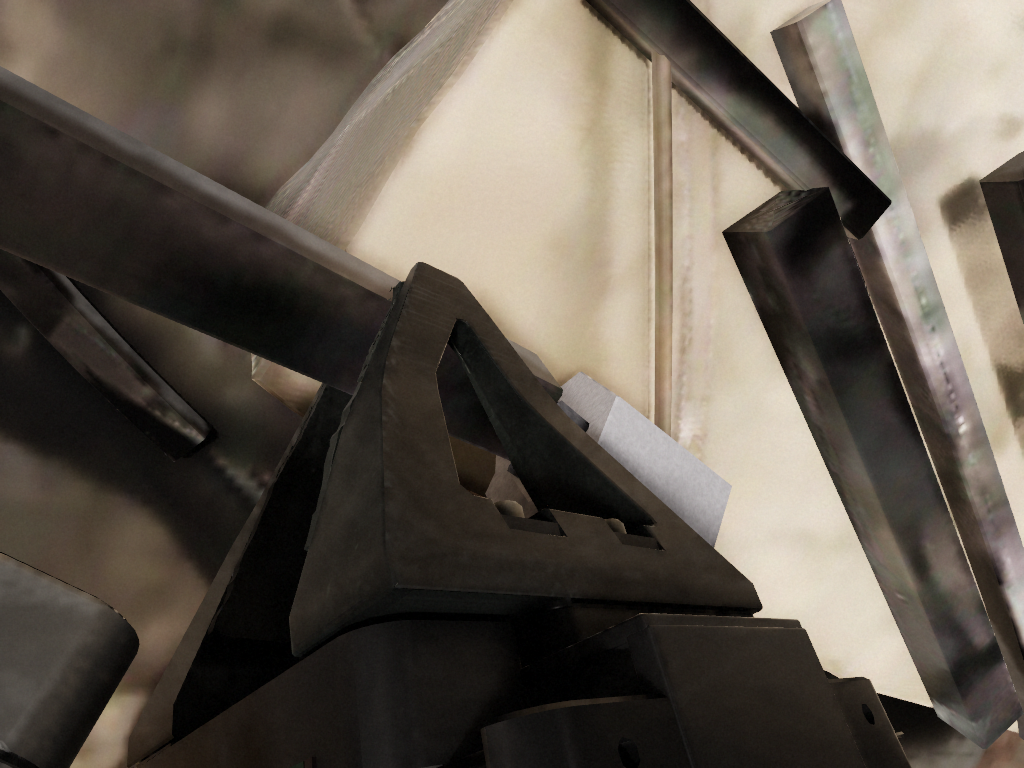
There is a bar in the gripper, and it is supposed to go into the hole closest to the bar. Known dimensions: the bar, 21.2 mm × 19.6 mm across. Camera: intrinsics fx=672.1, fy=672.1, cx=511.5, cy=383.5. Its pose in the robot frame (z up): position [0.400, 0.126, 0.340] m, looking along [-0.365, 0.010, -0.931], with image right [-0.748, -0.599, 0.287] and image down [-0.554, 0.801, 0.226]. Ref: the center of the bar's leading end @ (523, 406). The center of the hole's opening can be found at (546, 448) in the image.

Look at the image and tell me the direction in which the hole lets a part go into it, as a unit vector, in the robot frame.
[-1.00, 0.00, 0.00]
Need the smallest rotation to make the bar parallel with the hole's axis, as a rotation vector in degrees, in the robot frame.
[0, 10, -9]
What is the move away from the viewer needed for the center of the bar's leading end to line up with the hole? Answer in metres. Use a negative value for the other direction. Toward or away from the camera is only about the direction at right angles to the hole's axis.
0.0001
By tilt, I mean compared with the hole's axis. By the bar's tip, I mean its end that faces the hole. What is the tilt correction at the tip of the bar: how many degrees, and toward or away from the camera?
10° toward the camera
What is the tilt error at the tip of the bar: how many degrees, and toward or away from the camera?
10° away from the camera
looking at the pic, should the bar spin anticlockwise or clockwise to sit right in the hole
anticlockwise
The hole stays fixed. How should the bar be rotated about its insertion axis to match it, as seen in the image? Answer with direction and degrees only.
counterclockwise 10 degrees
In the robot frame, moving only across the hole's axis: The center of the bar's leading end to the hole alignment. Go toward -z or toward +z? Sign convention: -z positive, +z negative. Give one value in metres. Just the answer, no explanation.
-0.0001
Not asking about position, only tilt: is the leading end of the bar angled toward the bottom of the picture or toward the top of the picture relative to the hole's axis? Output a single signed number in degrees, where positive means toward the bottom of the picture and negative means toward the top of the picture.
-9
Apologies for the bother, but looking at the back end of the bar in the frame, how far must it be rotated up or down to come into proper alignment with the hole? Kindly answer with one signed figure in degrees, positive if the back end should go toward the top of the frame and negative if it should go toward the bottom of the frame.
+9°
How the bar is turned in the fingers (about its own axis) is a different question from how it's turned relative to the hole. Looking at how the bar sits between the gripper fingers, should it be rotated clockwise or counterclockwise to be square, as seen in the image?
Clockwise
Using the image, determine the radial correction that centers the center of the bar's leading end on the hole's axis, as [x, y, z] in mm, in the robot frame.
[0.0, 5.2, 0.1]
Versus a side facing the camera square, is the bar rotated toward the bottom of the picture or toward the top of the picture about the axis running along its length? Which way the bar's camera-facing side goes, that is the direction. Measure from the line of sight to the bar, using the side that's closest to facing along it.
Down
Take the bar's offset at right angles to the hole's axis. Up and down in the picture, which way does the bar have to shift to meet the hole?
Down
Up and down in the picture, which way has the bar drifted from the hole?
Up
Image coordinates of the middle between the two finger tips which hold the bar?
(395, 327)
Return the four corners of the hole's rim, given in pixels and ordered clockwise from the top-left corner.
(560, 399), (591, 425), (529, 504), (506, 469)
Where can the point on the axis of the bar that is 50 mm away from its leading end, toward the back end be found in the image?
(335, 316)
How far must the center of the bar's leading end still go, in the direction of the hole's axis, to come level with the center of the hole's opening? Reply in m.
0.0115 m
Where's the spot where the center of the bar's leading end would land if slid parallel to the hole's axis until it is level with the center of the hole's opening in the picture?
(558, 431)
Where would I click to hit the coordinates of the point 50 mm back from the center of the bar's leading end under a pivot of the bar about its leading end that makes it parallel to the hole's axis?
(349, 278)
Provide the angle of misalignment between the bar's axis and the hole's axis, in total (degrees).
13°
